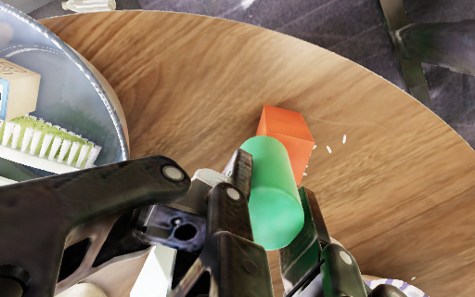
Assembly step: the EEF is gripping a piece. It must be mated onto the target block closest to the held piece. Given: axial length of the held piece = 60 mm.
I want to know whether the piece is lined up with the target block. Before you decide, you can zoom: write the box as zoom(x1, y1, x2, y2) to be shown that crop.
zoom(160, 70, 330, 240)
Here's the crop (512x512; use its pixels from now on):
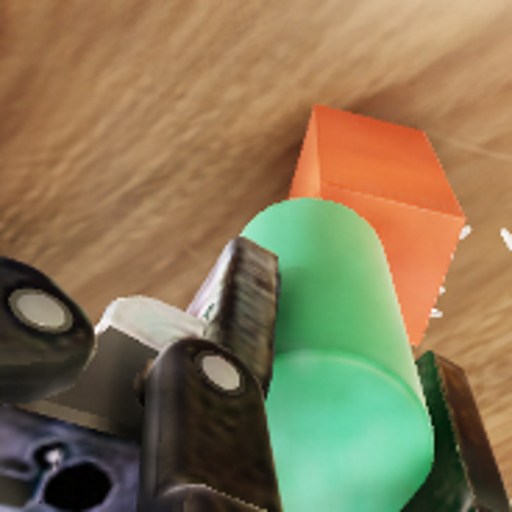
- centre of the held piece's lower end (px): (308, 267)
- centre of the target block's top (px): (371, 267)
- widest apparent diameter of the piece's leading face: 154 px
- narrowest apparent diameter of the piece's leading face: 139 px
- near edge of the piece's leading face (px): (299, 195)
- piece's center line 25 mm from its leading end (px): (310, 329)
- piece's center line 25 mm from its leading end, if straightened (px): (310, 331)
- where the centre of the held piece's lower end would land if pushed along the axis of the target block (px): (308, 258)
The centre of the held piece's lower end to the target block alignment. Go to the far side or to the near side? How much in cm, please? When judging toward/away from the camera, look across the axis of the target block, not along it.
0.33 cm to the far side
